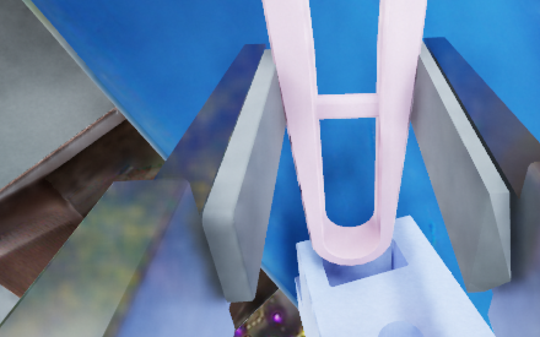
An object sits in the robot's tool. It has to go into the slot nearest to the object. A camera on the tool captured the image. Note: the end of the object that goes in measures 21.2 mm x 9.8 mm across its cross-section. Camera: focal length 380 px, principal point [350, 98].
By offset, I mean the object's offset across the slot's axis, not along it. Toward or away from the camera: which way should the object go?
Away from the camera
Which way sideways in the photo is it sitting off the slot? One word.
left
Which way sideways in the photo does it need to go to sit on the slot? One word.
right
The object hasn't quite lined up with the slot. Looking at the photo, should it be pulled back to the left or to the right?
It should be pulled back to the right.
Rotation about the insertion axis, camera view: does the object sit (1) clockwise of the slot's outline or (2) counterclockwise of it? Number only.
1
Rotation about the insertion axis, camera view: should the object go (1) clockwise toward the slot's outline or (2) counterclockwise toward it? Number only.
2
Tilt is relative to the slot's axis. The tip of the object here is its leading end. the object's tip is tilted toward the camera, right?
no
